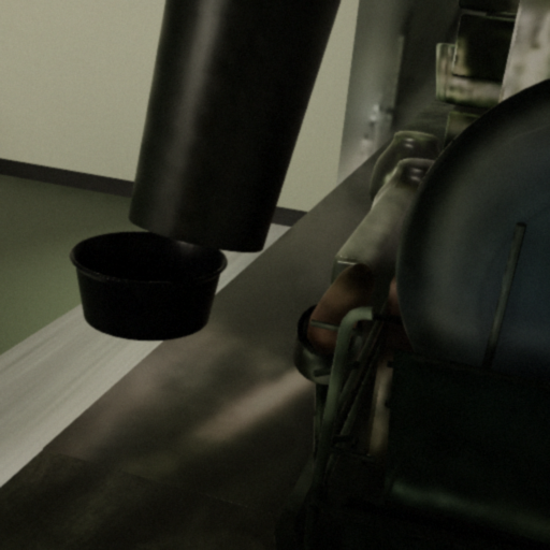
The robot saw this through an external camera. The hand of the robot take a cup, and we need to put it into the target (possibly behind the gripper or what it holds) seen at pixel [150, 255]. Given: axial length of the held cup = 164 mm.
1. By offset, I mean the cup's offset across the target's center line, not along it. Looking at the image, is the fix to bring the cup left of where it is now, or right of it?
The fix is to bring it left.
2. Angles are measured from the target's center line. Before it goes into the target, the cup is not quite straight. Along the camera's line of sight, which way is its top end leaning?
Away from the camera
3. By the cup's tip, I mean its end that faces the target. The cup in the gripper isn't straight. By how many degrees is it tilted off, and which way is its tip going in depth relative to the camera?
8.5°, tip toward the camera
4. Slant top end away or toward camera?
toward
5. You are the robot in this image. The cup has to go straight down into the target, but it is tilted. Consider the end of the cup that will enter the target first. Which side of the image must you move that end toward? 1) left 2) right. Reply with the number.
2
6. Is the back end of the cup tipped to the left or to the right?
right
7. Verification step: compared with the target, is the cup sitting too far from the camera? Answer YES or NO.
NO
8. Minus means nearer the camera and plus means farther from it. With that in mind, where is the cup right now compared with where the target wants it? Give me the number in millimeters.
-25 mm
